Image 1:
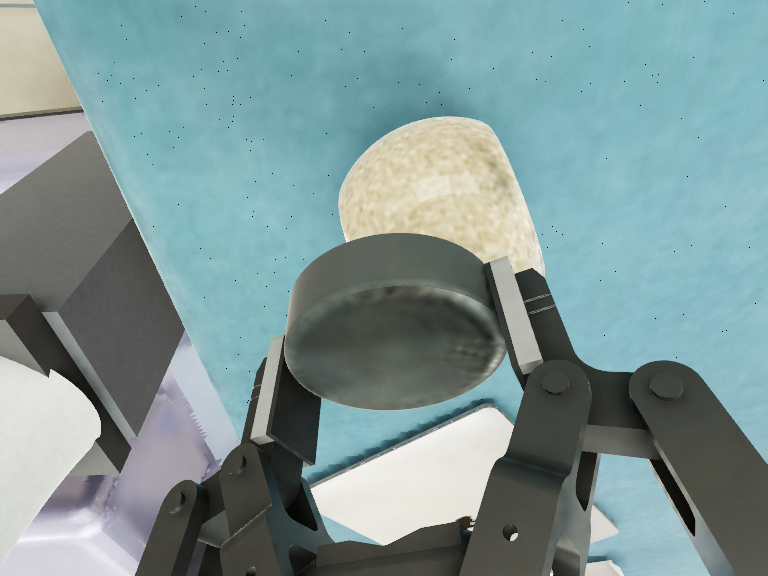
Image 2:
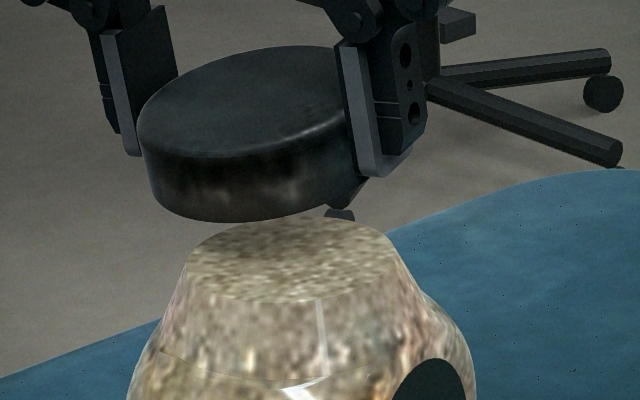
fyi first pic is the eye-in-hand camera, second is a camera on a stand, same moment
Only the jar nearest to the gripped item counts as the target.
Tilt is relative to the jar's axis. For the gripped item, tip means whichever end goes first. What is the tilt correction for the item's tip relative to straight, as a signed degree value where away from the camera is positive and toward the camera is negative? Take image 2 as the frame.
-6°
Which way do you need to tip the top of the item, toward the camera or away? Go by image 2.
away
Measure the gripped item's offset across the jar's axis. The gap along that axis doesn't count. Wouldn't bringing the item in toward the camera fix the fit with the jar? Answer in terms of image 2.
Yes
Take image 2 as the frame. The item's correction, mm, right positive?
3 mm
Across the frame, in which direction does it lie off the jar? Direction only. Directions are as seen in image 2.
left
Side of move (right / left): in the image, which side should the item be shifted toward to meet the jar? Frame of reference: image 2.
Right
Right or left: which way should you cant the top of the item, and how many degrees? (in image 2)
Right, 7 degrees
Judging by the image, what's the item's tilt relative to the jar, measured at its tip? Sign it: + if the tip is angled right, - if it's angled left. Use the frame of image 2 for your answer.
7°
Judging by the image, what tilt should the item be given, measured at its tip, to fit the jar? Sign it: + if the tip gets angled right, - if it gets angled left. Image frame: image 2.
-7°
